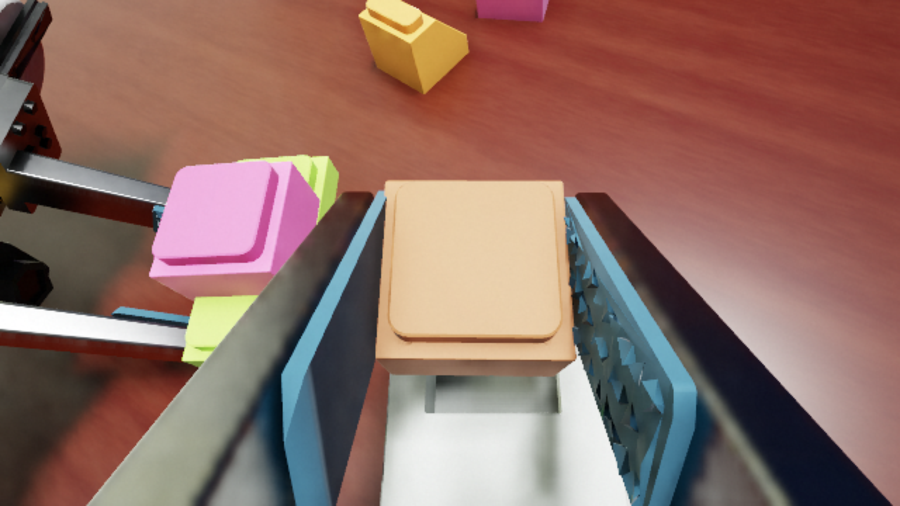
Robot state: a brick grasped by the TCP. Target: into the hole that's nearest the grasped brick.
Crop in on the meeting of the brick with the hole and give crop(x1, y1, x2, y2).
crop(360, 170, 660, 470)
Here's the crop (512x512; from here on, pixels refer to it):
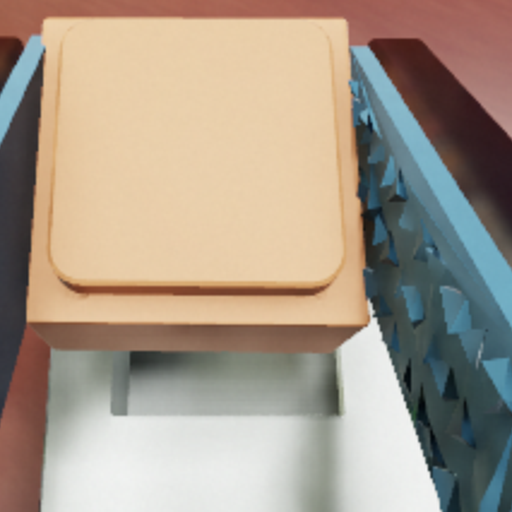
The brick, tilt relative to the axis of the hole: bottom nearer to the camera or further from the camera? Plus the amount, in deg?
6.9° further
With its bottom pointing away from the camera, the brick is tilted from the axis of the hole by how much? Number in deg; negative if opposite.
6.9
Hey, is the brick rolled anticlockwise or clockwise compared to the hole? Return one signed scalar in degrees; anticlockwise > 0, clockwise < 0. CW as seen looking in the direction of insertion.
-0.1
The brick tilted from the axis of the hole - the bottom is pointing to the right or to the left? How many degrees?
5.9° left
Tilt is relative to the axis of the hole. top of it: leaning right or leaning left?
right
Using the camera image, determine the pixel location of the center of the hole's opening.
(223, 301)
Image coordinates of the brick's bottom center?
(191, 215)
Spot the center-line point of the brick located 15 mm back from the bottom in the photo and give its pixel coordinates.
(193, 173)
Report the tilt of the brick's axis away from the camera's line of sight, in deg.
16.3
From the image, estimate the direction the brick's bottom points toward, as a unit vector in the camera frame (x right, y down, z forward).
[0.03, 0.36, 0.93]
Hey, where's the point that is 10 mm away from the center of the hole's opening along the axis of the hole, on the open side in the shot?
(218, 282)
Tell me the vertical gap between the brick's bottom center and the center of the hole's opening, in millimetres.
37
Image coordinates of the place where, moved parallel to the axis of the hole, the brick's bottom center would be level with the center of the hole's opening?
(218, 300)
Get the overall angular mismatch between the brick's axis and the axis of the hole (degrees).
9.1
